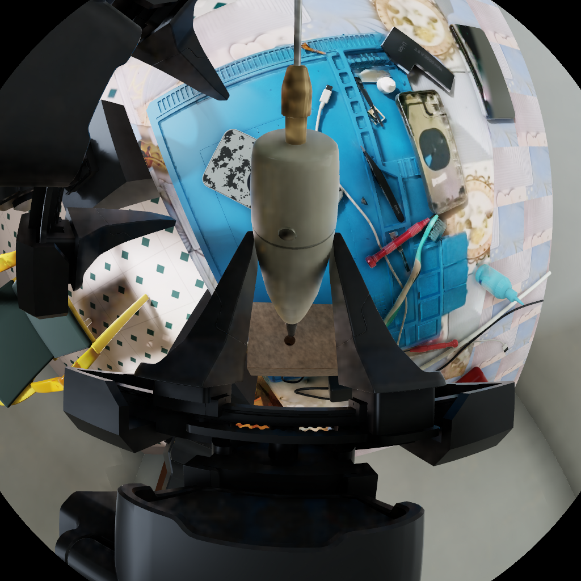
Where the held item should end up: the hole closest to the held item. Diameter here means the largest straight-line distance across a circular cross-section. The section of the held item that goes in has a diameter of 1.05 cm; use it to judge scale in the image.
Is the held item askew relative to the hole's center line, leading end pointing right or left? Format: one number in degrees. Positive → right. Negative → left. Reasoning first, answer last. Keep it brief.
Leading end at (291, 333)
50 mm back along its center line: (292, 307)
If it were straight, that would be at (297, 310)
The difference has a component of 5.8 px left
At about 1.43 px/mm, that's 5.8 / 1.43 = 4.1 mm
Its back end leans asin(4.1 / 50) = 5° that way, so its leading end points right
=> 5
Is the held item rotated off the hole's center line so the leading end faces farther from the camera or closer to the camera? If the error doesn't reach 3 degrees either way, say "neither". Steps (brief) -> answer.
Leading end at (291, 333)
50 mm back along its center line: (292, 307)
If it were straight, that would be at (297, 310)
The difference has a component of 1.7 px farther from the camera
At about 1.3 px/mm, that's 1.7 / 1.3 = 1.3 mm
Its back end leans asin(1.3 / 50) = 1° that way, so its leading end points closer to the camera
=> neither
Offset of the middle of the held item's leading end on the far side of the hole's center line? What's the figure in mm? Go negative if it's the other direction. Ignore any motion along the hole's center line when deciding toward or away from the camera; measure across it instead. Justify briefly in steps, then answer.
Leading end at (291, 333), hole at (289, 340)
Gap along the axis ≈ 34.0 mm
Pushed straight in, it lands at (288, 343)
Its miss has a component of 3.6 px closer to the camera
Scale that way ≈ 0.94 px/mm
Offset = 3.6 / 0.94 = 3.8 mm
=> -3.8
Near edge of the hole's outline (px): (288, 345)
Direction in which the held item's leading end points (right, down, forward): [-0.01, 0.51, 0.86]
